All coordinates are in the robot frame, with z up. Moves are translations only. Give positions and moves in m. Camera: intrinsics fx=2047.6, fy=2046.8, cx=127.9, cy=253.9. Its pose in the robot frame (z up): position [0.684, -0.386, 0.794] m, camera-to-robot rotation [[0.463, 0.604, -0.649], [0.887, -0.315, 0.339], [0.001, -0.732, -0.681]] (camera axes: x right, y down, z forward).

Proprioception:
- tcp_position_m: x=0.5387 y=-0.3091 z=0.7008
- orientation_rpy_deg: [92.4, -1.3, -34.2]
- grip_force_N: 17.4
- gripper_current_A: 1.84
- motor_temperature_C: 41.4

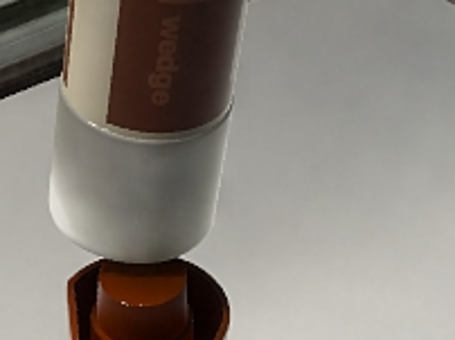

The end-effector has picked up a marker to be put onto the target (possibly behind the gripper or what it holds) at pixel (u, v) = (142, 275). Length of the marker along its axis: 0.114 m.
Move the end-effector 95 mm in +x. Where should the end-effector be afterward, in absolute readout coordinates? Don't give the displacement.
x=0.6337 y=-0.3091 z=0.7008
